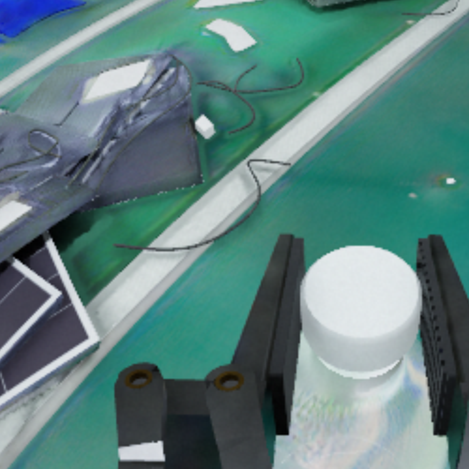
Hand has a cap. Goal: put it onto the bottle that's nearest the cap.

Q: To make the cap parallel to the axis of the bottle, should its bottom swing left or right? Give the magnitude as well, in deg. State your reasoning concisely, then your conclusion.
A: Bottom at (360, 321)
10 mm back along its center line: (360, 303)
If it were straight, that would be at (361, 301)
The difference has a component of 0.0 px left
At about 3.44 px/mm, that's 0.0 / 3.44 = 0.0 mm
Its tail end leans asin(0.0 / 10) = 0° that way
Final answer: 0 degrees
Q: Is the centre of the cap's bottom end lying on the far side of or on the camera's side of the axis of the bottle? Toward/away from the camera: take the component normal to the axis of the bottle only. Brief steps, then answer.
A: Bottom at (360, 321), bottle at (359, 339)
Gap along the axis ≈ 12.2 mm
Pushed straight on, it lands at (359, 344)
Its miss has a component of 5.4 px towards the camera
Scale that way ≈ 2.54 px/mm
Offset = 5.4 / 2.54 = 2.1 mm
Final answer: Camera's side
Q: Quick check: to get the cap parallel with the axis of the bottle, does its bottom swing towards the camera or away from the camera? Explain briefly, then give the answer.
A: Bottom at (360, 321)
10 mm back along its center line: (360, 303)
If it were straight, that would be at (361, 301)
The difference has a component of 1.8 px towards the camera
At about 2.68 px/mm, that's 1.8 / 2.68 = 0.7 mm
Its tail end leans asin(0.7 / 10) = 4° that way, so its bottom points away from the camera
Final answer: Towards
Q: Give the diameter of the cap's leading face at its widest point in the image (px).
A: 116
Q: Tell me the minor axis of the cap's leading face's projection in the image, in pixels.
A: 98
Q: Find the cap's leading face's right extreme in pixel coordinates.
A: (418, 323)
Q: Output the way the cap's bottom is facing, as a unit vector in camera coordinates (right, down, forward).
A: [0.02, 0.53, 0.85]
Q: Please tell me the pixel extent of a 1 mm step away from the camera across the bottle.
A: 2.5
